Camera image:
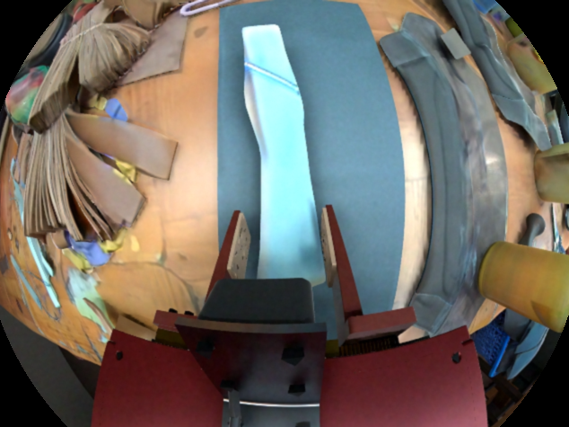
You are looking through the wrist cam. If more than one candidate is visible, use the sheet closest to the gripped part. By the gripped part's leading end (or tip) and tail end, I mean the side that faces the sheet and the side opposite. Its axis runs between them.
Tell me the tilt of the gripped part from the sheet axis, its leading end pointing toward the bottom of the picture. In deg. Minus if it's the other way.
-6
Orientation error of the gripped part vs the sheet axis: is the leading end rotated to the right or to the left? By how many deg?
5° right
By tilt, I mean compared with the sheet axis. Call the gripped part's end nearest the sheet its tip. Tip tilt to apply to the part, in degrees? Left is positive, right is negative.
+5°
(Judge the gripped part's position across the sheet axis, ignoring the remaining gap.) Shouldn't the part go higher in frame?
Yes
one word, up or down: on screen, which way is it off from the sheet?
down
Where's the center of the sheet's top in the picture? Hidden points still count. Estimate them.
x=309, y=194
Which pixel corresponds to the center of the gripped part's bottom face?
x=284, y=198
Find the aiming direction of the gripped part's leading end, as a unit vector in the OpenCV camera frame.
[0.08, -0.19, 0.98]
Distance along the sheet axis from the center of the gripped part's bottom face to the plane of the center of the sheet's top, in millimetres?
Hard to tell when looking along the axis: about 10 to 25 mm. A side view would settle it.
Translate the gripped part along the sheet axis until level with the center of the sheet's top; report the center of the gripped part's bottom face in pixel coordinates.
x=284, y=198
